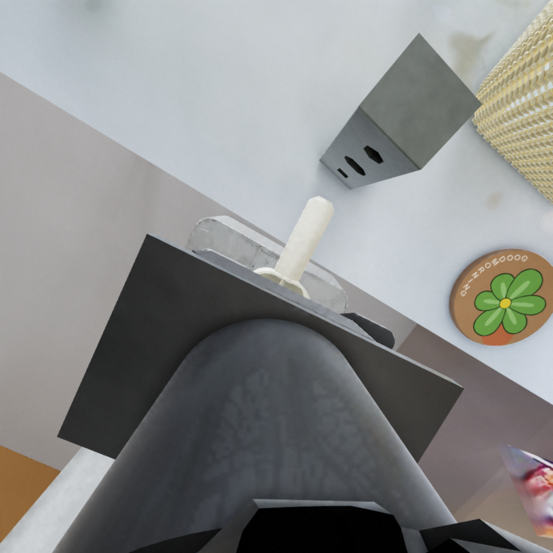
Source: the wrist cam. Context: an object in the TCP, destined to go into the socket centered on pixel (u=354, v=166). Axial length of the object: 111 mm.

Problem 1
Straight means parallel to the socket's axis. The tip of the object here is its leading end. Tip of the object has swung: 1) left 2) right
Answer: 1
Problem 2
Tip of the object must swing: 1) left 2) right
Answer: 2
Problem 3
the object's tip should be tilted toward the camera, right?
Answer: yes
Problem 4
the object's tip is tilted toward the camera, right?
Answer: no
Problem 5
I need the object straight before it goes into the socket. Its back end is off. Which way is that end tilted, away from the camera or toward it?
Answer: Toward the camera.
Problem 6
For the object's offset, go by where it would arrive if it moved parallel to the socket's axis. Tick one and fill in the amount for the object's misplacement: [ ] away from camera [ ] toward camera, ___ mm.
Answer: Toward camera, 17 mm
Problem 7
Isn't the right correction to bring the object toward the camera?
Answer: No
